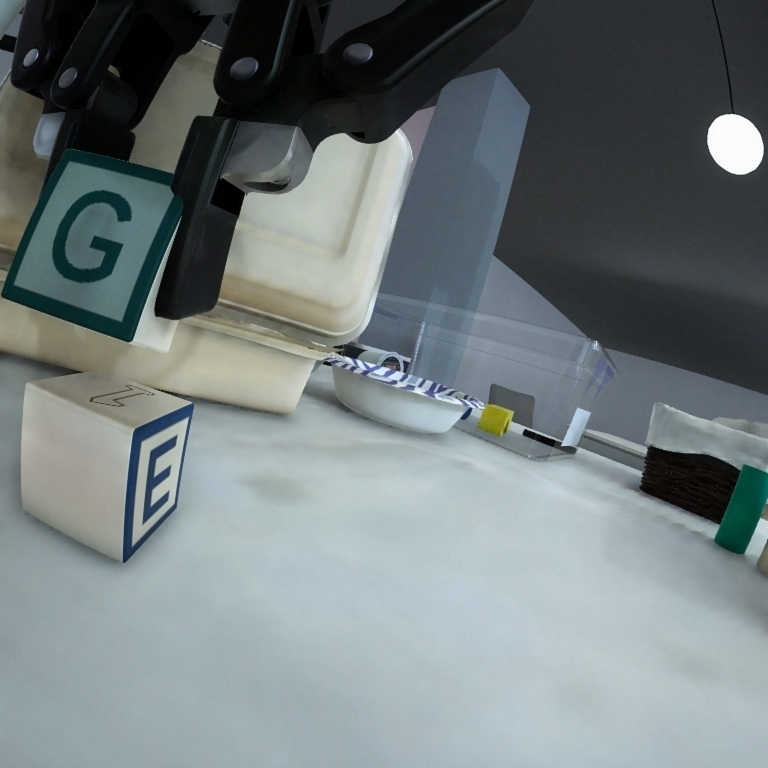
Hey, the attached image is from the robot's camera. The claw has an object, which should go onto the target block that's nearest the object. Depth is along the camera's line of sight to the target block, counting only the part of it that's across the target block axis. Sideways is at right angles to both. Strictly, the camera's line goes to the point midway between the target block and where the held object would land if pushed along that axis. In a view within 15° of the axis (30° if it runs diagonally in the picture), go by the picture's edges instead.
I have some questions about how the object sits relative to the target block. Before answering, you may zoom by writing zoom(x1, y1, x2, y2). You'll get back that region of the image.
zoom(0, 100, 370, 470)
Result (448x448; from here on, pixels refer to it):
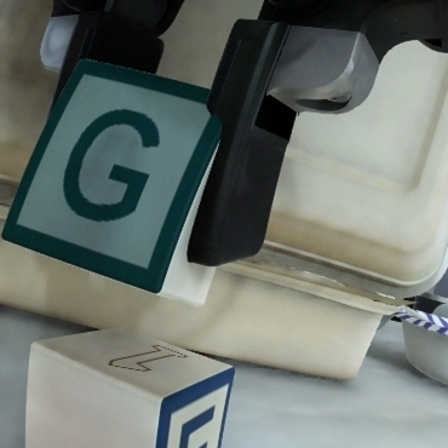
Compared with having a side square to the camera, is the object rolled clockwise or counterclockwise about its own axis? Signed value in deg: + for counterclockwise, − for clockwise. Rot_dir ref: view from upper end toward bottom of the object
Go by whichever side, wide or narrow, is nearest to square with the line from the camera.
-24
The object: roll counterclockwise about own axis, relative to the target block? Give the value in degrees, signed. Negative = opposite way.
12
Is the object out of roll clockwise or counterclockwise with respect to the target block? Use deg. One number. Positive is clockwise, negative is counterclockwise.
-12
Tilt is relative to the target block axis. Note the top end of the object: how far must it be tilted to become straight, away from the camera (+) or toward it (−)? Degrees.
-8°
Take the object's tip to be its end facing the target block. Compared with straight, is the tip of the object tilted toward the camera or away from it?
The tip is tilted 8° toward the camera.
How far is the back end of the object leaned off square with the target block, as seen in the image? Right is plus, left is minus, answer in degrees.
6°
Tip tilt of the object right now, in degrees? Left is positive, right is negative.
+6°
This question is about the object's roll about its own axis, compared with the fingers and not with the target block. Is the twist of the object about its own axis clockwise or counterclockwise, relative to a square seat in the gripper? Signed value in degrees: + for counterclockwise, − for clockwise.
13
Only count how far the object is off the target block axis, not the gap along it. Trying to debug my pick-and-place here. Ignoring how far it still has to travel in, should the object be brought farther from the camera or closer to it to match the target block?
Farther
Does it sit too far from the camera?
No.
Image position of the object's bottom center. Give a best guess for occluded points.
[108, 277]
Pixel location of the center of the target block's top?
[138, 354]
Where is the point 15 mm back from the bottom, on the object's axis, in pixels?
[139, 191]
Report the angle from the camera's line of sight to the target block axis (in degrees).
74
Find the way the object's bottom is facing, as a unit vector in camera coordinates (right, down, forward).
[-0.28, 0.96, -0.08]
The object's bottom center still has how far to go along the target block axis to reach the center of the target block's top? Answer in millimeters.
13 mm
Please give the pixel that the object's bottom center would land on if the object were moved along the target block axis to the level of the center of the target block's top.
[95, 353]
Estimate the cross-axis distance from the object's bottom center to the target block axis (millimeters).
9
